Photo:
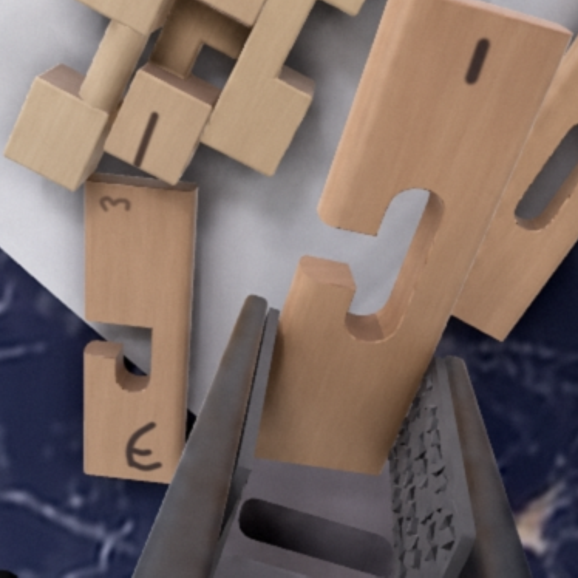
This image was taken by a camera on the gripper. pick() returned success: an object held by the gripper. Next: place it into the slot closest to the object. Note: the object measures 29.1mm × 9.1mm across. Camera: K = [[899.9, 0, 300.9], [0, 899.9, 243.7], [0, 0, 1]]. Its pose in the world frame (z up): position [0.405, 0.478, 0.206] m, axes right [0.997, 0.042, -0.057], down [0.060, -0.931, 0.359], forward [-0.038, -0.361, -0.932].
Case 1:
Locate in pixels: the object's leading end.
(311, 452)
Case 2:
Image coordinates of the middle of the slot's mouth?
(317, 536)
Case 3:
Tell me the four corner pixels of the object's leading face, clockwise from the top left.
(238, 426), (376, 447), (385, 478), (241, 457)
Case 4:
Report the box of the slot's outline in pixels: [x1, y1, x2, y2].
[238, 499, 394, 576]
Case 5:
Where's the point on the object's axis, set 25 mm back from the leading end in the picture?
(351, 349)
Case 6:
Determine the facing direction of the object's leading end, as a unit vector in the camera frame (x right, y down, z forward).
[-0.29, 0.86, 0.43]
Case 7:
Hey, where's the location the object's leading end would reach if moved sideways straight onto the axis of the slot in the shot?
(343, 471)
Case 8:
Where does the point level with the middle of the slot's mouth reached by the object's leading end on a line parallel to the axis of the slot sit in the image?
(286, 517)
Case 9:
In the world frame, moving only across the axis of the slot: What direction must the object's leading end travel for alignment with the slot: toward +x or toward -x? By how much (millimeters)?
+x, 6.4 mm
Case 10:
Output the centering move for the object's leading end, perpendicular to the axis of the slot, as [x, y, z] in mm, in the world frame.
[6.4, -1.7, 3.1]
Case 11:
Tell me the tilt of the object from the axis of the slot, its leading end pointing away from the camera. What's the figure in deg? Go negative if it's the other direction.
4
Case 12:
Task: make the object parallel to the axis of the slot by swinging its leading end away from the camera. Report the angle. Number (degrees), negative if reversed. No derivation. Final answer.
-4
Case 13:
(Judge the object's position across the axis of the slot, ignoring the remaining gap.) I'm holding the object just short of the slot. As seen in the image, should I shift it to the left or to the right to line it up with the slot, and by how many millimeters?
To the right, 7.0 mm
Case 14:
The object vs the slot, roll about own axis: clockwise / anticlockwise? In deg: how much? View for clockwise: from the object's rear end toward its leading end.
anticlockwise, 12 degrees
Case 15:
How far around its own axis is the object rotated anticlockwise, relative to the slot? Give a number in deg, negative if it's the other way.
12
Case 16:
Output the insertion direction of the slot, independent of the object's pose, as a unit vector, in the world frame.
[-0.26, -0.97, 0.00]
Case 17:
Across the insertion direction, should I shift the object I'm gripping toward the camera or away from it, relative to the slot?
I should shift it toward the camera.
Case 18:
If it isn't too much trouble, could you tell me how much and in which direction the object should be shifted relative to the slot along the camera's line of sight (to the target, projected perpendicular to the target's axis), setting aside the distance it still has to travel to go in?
1.8 mm toward the camera
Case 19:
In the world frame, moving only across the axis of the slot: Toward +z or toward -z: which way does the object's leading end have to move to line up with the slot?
+z
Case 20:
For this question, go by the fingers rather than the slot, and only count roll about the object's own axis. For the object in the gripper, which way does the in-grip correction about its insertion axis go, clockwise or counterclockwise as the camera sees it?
clockwise
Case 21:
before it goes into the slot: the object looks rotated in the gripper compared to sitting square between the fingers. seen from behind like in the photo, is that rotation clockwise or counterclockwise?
counterclockwise
